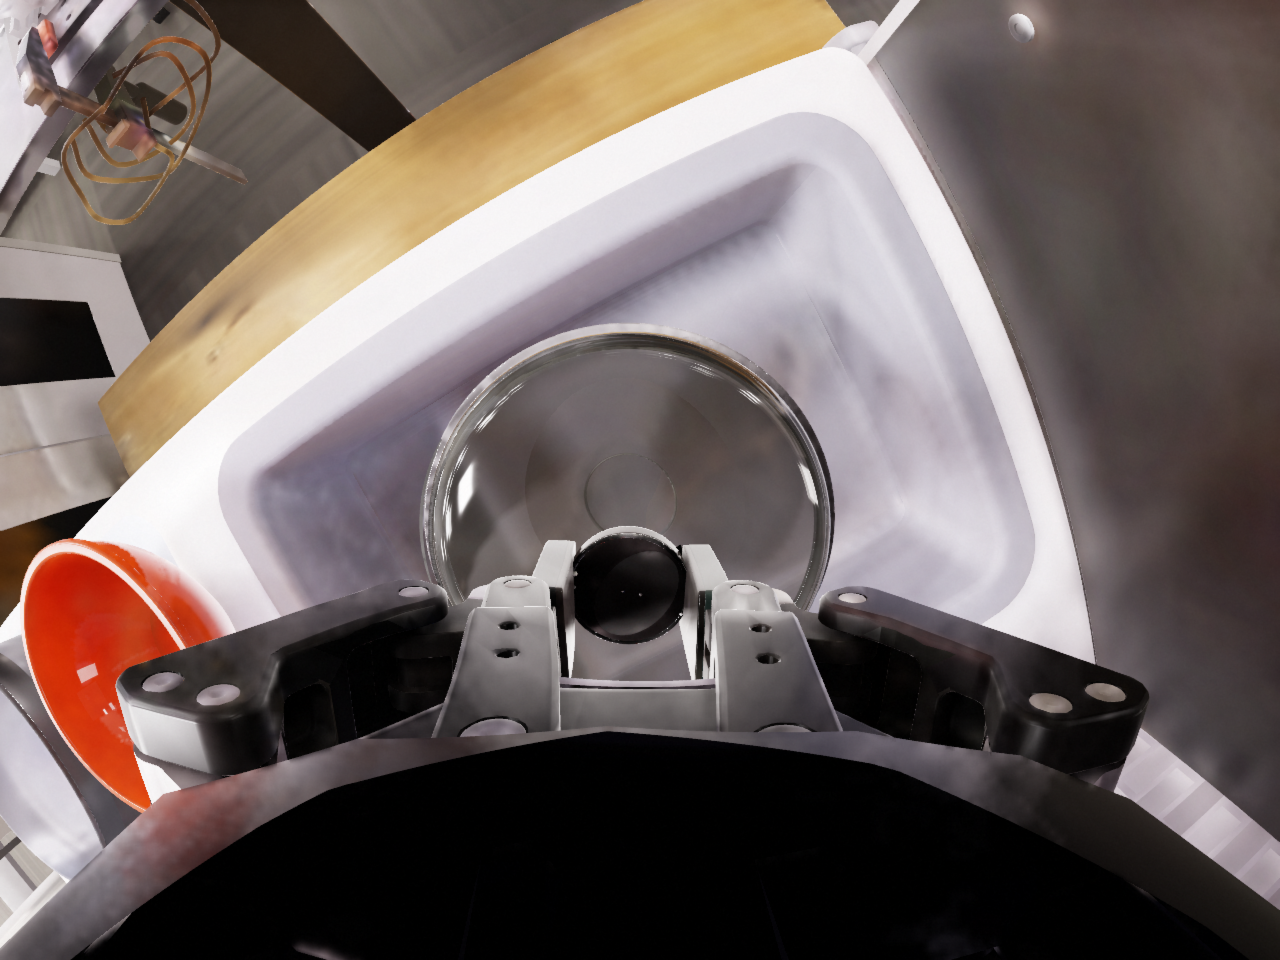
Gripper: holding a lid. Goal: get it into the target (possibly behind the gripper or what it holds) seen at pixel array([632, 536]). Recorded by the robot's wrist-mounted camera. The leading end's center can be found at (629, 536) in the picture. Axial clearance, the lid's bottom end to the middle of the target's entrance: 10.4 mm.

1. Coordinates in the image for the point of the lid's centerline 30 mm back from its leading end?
(628, 581)

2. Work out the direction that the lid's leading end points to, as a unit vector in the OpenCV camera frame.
[-0.01, -0.29, 0.96]

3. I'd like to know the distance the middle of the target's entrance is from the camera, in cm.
18.7 cm

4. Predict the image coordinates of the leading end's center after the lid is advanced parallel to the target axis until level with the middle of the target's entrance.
(629, 527)

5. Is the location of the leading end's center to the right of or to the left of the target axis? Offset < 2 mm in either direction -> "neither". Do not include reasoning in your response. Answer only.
neither

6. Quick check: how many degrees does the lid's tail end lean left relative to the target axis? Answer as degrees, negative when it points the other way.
0

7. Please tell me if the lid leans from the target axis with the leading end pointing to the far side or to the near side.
near side

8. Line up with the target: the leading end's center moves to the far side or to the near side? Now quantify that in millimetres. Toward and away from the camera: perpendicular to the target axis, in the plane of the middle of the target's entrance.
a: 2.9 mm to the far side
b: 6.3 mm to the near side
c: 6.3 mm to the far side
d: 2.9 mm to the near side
a
